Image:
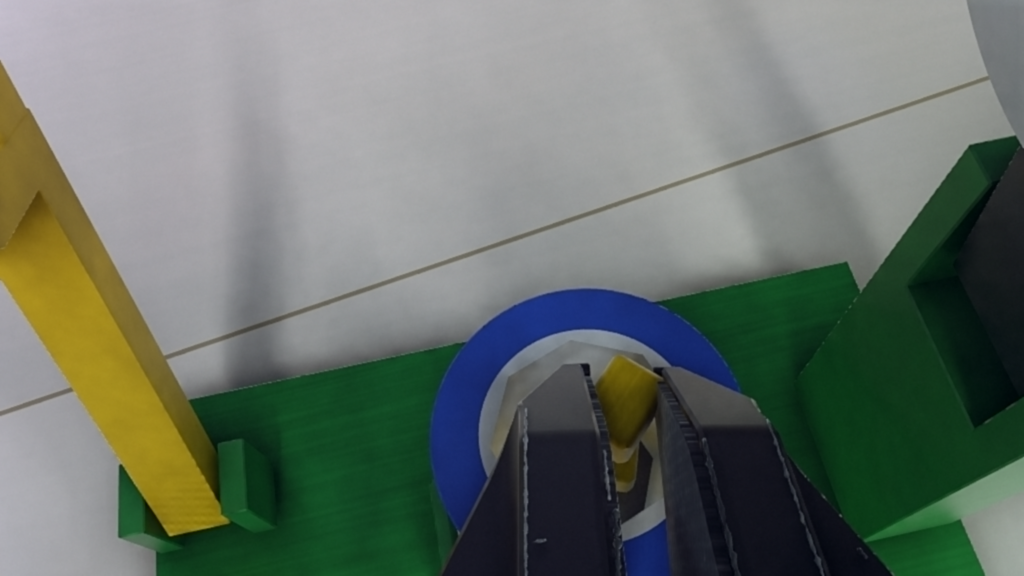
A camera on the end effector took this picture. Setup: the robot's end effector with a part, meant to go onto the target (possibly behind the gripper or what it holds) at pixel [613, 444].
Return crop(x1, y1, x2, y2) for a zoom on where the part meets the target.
crop(480, 330, 700, 550)
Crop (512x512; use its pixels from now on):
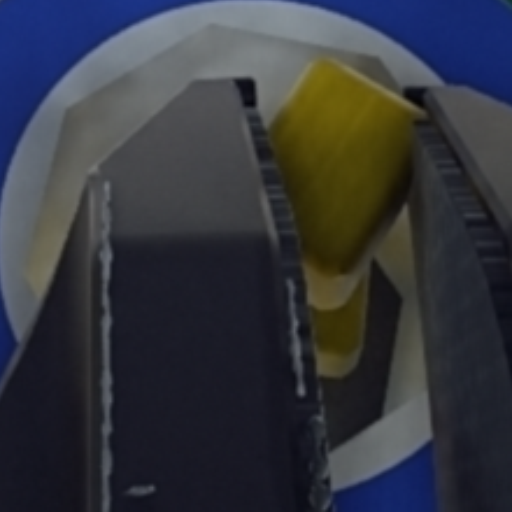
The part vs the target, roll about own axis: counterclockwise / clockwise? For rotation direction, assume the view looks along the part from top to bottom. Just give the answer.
clockwise
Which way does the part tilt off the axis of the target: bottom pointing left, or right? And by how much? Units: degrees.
left, 0.1 degrees
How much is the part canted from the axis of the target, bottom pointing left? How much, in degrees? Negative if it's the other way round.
0.1
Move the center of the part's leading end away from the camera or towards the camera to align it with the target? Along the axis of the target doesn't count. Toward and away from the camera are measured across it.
away
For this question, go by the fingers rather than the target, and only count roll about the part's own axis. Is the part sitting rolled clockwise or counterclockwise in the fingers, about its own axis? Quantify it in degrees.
clockwise, 34.1 degrees
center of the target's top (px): x=310, y=267
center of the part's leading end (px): x=322, y=206
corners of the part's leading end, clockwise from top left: x=311, y=94, x=431, y=165, x=333, y=324, x=211, y=248
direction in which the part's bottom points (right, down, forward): [0.05, 0.44, 0.89]
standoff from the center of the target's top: 20.4 mm
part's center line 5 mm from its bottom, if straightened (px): x=327, y=179
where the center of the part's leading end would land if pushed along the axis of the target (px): x=303, y=298
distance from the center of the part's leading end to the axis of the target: 2.2 mm
